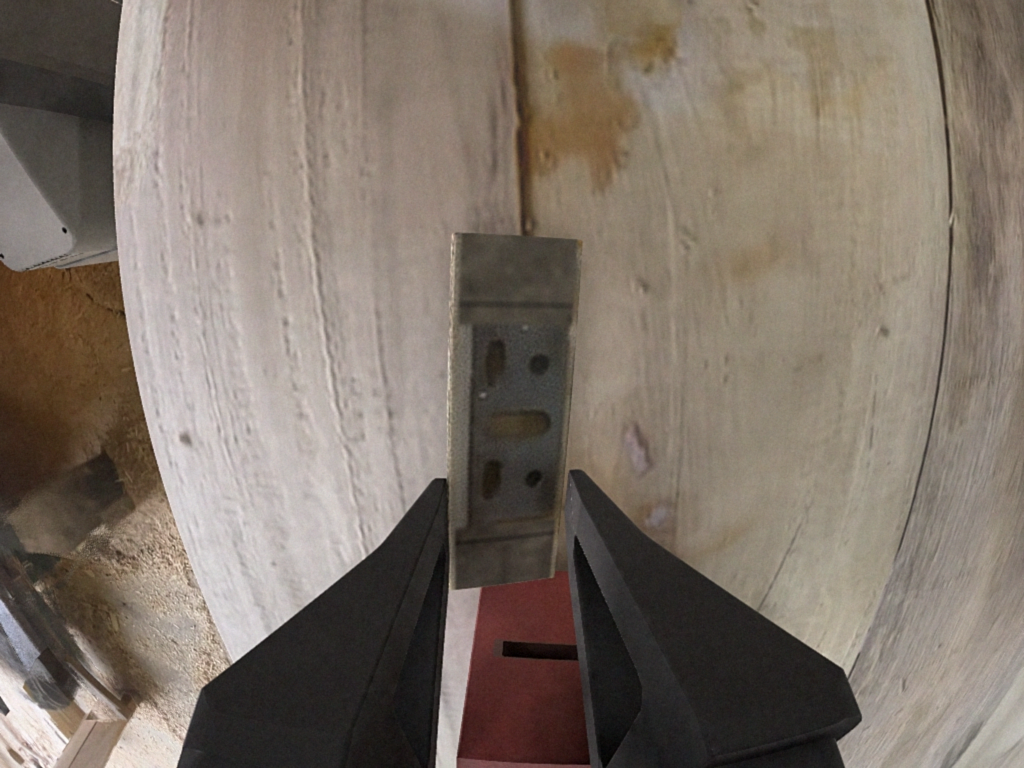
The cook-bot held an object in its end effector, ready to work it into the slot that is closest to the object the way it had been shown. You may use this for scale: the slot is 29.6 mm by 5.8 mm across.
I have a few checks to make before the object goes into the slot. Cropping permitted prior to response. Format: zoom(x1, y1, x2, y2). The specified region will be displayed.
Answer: zoom(270, 168, 870, 768)
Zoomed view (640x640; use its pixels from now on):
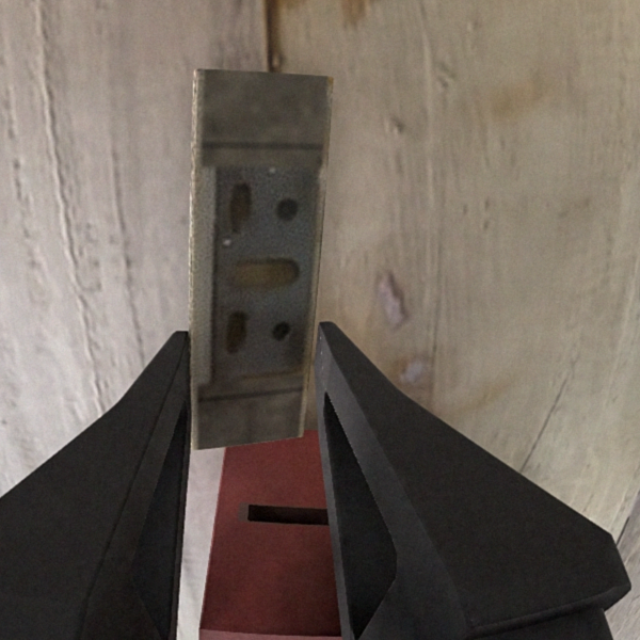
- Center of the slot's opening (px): (310, 516)
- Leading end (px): (247, 441)
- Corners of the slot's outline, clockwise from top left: (248, 504), (369, 509), (372, 526), (247, 520)
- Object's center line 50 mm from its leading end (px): (257, 235)
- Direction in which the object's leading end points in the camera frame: [-0.05, 0.97, 0.26]
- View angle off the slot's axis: 45 degrees
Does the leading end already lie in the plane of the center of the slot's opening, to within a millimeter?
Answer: No
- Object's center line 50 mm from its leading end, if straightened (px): (264, 236)
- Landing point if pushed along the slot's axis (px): (243, 488)
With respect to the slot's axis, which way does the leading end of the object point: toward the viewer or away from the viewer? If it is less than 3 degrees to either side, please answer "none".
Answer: none
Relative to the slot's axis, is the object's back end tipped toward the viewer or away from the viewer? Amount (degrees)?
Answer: Away, 1 degree
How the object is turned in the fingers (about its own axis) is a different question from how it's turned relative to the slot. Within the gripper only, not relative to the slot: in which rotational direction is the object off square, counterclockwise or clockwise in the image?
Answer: Counterclockwise
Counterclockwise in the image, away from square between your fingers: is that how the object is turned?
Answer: Yes
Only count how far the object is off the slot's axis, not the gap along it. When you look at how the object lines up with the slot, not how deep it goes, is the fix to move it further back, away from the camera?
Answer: No
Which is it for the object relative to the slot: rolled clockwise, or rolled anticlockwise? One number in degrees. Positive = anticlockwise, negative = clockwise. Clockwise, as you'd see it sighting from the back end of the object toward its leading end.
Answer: 18
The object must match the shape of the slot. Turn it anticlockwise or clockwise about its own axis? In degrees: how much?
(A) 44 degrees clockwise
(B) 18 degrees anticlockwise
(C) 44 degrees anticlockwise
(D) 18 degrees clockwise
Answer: D
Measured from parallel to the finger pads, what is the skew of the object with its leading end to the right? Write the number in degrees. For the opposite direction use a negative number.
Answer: -3
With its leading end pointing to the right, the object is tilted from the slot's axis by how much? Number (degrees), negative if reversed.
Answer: 2
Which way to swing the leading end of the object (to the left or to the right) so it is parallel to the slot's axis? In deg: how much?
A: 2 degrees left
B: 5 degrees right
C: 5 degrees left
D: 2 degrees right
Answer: A
